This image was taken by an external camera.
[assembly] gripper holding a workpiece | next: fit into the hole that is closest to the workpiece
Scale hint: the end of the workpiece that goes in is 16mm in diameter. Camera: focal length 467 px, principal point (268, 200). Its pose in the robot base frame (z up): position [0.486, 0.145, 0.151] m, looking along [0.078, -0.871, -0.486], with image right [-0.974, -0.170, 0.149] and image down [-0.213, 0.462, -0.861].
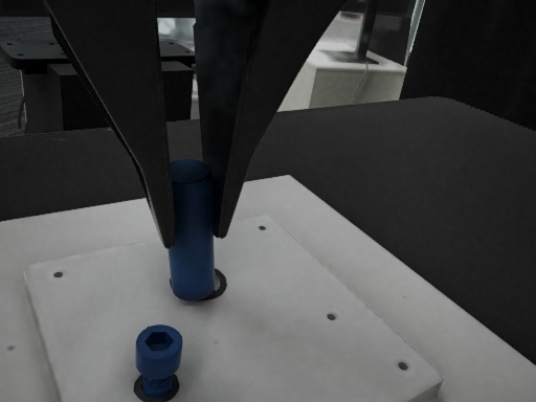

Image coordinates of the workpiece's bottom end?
(193, 286)
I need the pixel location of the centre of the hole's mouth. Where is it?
(198, 281)
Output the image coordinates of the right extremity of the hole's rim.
(220, 283)
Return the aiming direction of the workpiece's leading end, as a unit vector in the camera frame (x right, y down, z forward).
[-0.03, 0.84, 0.54]
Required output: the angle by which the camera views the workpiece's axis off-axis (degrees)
47 degrees
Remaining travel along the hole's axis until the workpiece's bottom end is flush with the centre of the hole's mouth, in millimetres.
2 mm
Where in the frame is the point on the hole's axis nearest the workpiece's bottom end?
(198, 277)
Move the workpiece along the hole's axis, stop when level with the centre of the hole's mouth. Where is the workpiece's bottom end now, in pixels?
(193, 290)
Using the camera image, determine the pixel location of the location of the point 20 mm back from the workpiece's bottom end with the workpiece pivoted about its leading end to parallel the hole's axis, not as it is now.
(197, 243)
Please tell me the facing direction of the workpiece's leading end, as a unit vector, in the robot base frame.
[-0.10, -0.08, -0.99]
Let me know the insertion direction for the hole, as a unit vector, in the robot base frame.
[0.00, 0.00, -1.00]
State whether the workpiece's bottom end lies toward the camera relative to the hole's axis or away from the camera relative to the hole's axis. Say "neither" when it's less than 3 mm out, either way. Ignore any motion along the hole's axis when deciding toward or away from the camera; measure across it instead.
Toward
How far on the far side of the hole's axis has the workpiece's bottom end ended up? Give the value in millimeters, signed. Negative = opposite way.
-6
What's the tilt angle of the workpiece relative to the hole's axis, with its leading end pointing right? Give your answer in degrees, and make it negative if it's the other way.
7
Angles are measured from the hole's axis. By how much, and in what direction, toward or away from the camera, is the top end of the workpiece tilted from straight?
3° toward the camera
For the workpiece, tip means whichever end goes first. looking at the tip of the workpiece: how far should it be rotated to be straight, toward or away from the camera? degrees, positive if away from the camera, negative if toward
-3°
